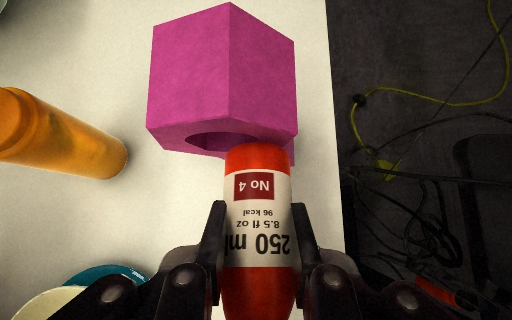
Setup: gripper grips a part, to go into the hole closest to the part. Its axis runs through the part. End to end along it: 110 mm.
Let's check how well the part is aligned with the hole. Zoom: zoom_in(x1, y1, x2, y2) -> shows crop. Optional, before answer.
zoom_in(90, 70, 340, 320)
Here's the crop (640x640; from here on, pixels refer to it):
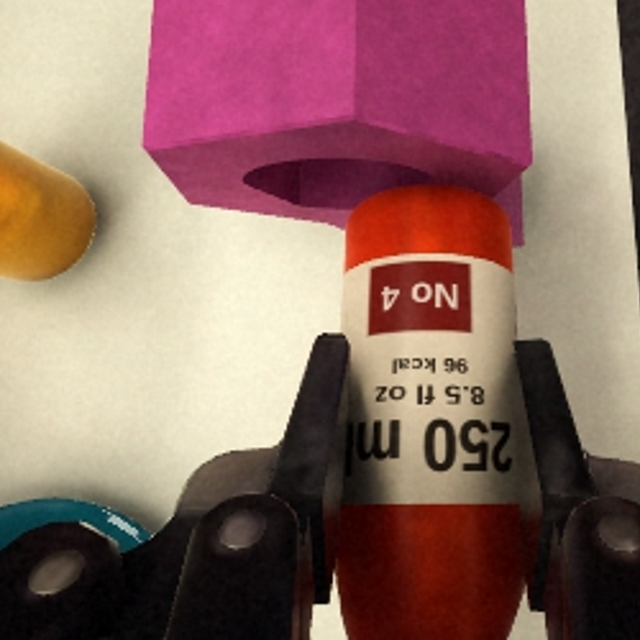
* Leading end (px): (427, 214)
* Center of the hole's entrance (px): (342, 187)
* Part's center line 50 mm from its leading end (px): (430, 482)
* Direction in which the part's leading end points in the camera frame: [-0.01, -0.92, 0.40]
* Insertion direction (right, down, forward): [-0.01, -0.98, 0.19]
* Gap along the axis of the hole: 4.2 mm
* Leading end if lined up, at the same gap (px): (342, 208)
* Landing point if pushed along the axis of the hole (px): (427, 194)
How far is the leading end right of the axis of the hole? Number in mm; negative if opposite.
16.8
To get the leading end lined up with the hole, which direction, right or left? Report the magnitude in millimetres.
Left, 16.8 mm
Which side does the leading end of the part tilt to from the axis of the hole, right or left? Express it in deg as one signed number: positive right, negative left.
0.9
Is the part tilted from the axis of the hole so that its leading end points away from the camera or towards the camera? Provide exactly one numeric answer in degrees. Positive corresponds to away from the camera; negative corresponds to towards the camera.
12.2
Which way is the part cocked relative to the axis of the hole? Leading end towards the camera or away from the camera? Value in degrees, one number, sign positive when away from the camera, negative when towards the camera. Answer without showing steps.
12.2
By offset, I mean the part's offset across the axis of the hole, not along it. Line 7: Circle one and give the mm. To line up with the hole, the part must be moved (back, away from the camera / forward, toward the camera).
Forward, toward the camera, 5.4 mm
